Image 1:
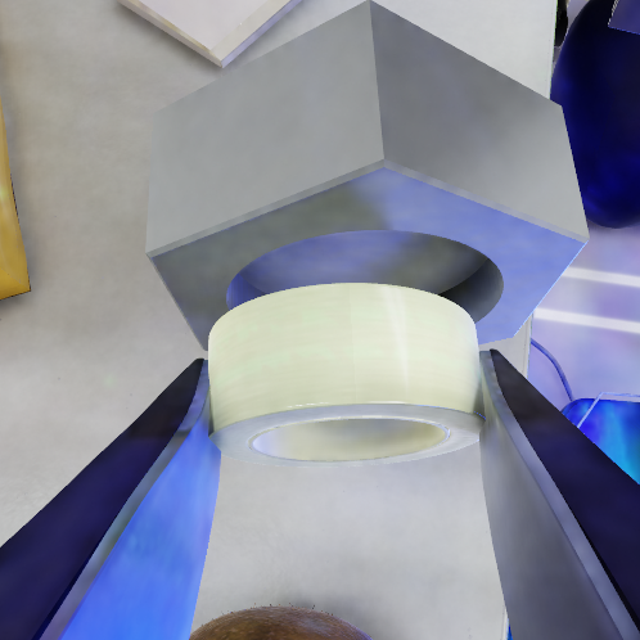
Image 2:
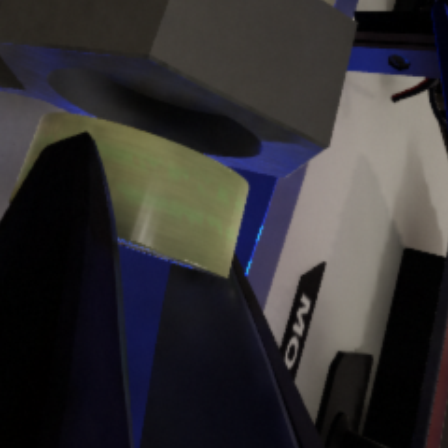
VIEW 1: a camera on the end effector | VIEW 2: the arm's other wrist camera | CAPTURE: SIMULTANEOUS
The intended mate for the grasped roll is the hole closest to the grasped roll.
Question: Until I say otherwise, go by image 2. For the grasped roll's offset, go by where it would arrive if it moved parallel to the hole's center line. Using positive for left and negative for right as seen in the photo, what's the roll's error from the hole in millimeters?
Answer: -1 mm

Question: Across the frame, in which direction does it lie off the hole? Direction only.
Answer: right

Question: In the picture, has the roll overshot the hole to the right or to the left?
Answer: It has overshot to the right.

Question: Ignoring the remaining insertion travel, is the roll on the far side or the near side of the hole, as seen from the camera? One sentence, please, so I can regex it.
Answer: It is on the near side.
